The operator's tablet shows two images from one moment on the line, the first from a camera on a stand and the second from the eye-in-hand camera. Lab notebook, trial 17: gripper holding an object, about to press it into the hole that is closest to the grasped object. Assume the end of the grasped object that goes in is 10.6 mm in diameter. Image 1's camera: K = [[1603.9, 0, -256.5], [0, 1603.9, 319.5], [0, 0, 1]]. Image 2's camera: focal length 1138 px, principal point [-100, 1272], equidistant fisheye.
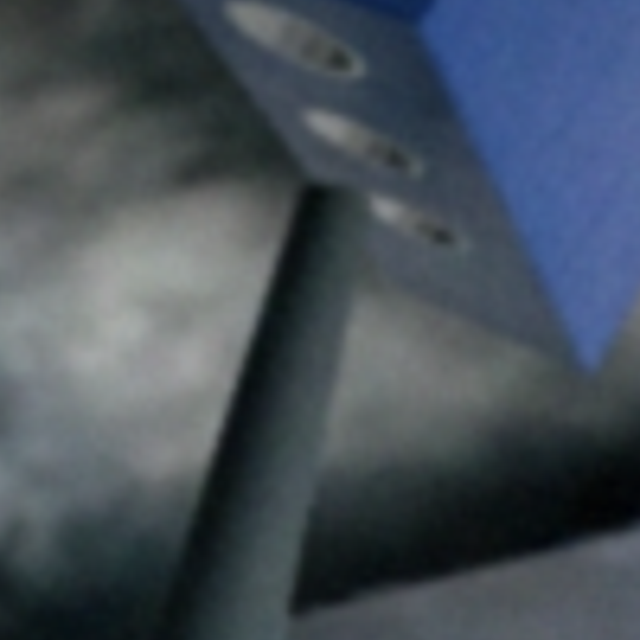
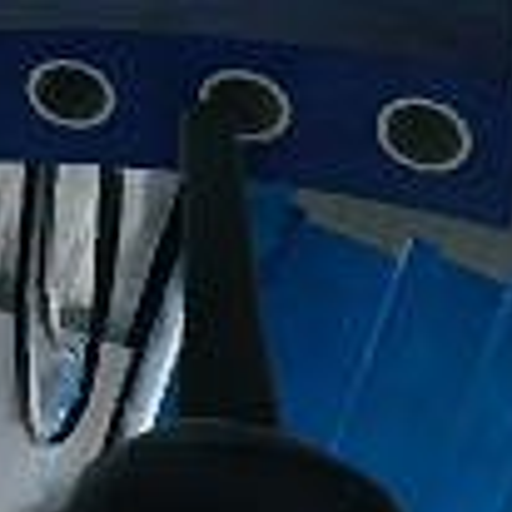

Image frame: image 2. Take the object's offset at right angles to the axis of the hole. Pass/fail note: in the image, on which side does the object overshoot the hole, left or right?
Left
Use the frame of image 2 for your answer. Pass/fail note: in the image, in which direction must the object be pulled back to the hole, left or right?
Right
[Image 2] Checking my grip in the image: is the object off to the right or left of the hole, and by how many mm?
Left, 4 mm
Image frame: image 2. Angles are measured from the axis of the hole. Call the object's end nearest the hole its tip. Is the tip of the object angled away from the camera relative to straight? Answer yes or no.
no
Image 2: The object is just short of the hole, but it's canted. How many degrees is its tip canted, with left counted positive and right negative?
+17.8°
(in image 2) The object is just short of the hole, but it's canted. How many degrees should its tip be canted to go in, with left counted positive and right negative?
-17.8°
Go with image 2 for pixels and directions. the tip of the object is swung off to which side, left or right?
left
